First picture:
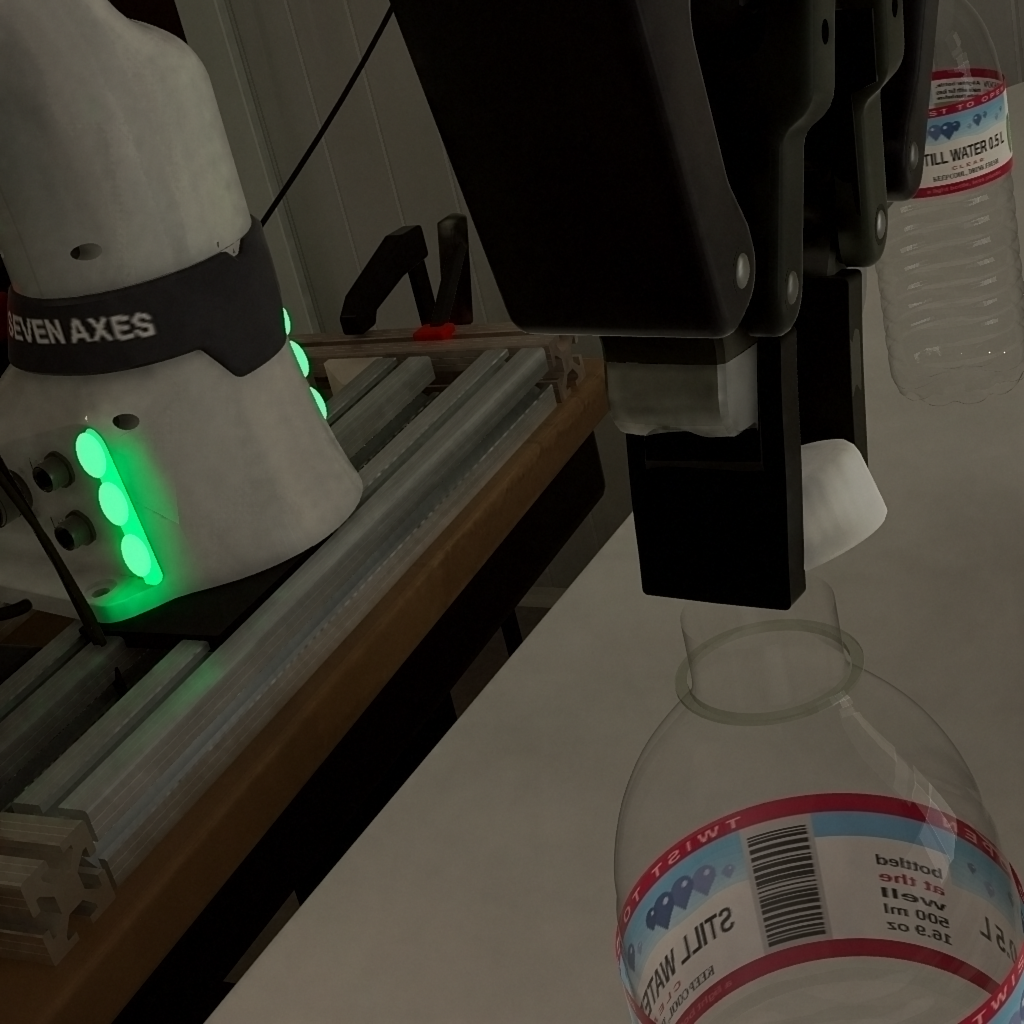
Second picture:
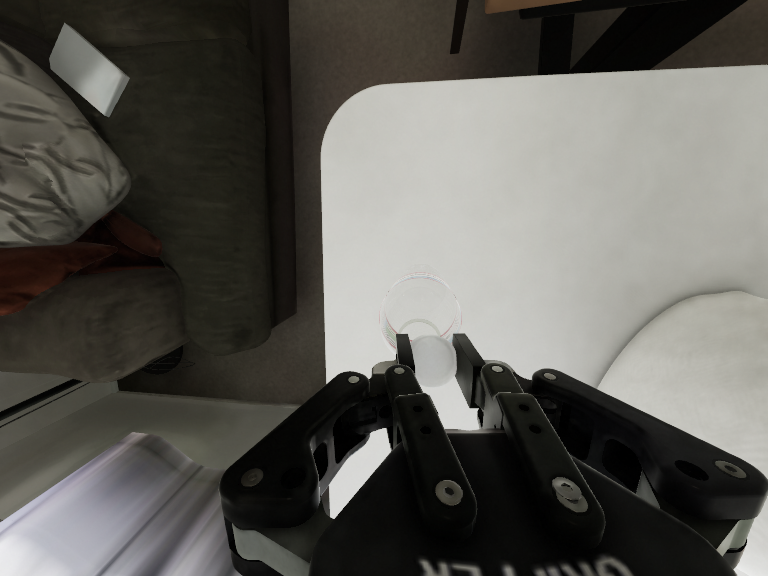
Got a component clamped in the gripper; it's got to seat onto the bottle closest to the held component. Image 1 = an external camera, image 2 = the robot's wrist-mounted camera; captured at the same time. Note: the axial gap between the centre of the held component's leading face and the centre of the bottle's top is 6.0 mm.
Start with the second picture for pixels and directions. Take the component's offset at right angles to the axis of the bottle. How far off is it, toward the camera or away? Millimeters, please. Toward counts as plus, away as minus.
-5.0 mm
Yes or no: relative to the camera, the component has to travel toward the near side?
Yes
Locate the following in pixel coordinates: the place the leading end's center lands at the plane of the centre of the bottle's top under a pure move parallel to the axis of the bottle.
x=429, y=354
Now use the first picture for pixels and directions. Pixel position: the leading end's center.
x=795, y=550
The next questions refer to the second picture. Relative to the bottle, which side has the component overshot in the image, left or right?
Right
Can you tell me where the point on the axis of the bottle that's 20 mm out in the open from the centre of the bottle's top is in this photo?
x=418, y=361
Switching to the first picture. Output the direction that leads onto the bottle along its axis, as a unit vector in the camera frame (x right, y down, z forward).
[0.22, 0.88, 0.42]
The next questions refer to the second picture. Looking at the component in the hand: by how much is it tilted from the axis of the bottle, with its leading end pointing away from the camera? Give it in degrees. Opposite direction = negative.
18
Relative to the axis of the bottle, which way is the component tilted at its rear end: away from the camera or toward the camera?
Toward
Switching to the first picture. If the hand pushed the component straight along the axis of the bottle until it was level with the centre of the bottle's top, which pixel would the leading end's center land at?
x=801, y=586
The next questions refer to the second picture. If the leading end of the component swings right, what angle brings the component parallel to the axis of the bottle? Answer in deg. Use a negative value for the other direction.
8
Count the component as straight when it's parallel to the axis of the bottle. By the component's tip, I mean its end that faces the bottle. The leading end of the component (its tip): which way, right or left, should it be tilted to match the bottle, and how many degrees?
Right, 8°
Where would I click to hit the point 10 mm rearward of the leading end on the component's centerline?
x=432, y=361
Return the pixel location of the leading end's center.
x=429, y=359
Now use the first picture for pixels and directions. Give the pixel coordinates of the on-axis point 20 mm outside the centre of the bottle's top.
x=733, y=483
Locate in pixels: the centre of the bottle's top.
x=756, y=607
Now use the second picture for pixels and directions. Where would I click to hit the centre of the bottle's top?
x=418, y=346
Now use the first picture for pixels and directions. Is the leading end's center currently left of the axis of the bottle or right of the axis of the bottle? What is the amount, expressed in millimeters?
Right, 6.8 mm
